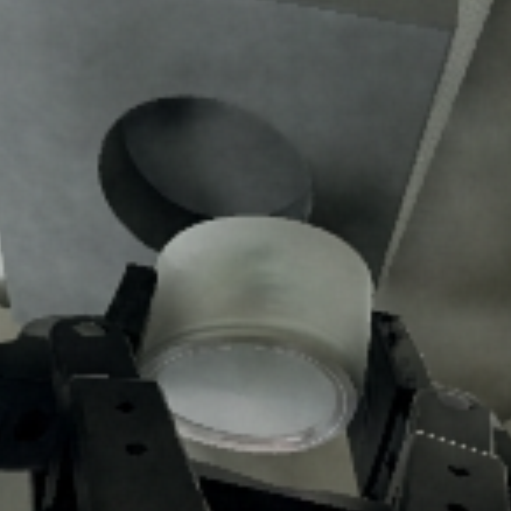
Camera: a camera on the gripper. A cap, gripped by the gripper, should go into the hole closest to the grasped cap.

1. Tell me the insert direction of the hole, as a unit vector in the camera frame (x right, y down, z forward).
[0.24, -0.73, 0.64]

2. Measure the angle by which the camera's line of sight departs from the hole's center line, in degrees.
42 degrees

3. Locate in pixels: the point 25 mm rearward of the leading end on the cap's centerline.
(249, 393)

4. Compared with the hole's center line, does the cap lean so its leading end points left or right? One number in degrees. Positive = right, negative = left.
-7

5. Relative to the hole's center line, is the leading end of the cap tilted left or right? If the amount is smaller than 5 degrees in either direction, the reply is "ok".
Left

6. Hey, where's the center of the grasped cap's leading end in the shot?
(262, 289)

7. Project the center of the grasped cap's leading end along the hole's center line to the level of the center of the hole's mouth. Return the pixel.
(274, 244)

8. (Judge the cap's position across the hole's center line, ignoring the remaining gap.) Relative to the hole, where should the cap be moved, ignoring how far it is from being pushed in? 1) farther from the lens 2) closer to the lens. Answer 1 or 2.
2

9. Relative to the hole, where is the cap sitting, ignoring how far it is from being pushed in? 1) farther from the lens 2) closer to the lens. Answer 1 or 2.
1

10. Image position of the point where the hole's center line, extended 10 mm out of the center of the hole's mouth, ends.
(192, 222)

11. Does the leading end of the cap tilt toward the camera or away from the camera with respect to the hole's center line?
Toward

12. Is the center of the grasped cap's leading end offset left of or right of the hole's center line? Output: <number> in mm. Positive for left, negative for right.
-17.6

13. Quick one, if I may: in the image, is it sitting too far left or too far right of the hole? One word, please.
right

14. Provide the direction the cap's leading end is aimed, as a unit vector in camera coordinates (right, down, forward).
[0.13, -0.79, 0.59]

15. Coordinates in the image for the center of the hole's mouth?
(203, 191)

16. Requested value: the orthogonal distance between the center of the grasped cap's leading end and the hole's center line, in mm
19.4 mm
